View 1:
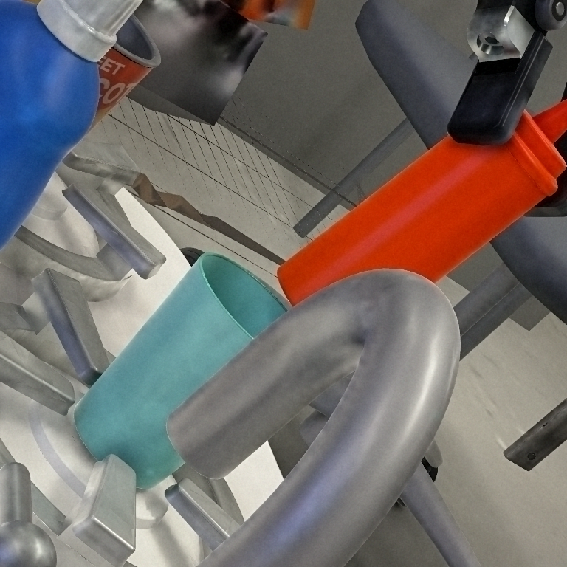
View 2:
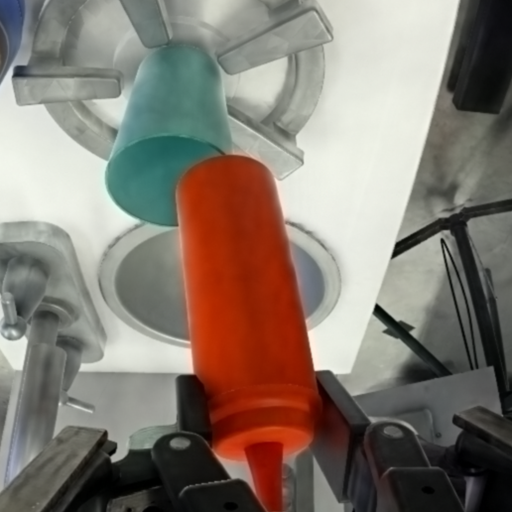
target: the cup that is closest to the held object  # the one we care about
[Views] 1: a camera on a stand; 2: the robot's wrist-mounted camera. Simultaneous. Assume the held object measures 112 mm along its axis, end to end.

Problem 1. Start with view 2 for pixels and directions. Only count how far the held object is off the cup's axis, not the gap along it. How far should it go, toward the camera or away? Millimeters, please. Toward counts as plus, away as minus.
-5.9 mm

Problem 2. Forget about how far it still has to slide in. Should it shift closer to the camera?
No

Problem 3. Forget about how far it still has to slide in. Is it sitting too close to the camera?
Yes

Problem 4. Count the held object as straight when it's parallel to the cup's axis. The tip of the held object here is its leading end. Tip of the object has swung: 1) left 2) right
1

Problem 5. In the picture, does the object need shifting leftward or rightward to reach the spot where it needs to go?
It needs shifting leftward.
